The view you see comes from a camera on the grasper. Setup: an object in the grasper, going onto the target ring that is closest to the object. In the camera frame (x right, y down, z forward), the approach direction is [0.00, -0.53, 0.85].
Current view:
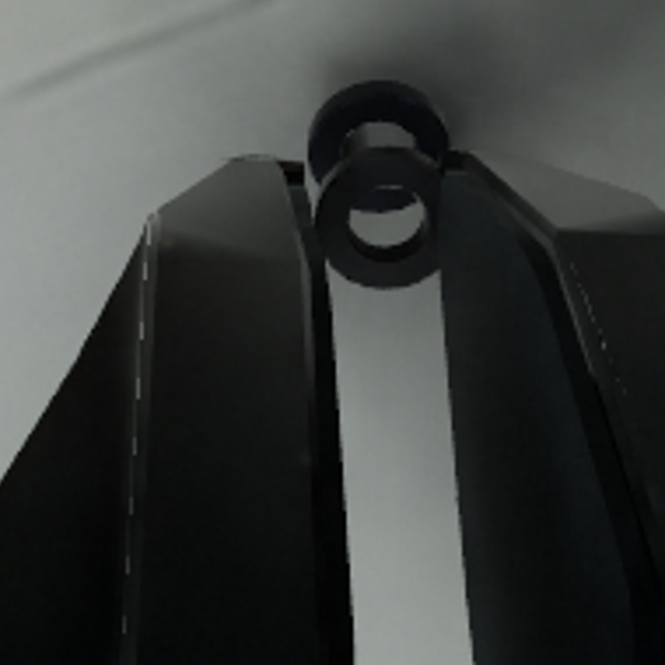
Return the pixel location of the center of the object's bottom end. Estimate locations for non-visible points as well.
(385, 211)

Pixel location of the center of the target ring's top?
(378, 156)

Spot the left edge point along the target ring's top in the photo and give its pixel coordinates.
(307, 163)

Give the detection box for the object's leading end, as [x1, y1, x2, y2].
[312, 143, 458, 277]

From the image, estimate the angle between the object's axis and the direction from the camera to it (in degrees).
24°

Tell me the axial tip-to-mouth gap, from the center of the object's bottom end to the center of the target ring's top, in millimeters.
3.5 mm

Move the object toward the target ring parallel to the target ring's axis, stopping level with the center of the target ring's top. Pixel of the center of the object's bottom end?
(382, 182)

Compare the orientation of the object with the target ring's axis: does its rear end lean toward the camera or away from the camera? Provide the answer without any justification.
Toward

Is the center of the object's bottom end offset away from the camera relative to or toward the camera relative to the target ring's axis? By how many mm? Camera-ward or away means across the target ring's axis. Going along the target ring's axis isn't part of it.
Away, 2.1 mm

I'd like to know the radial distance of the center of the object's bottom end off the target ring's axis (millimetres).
2.1 mm
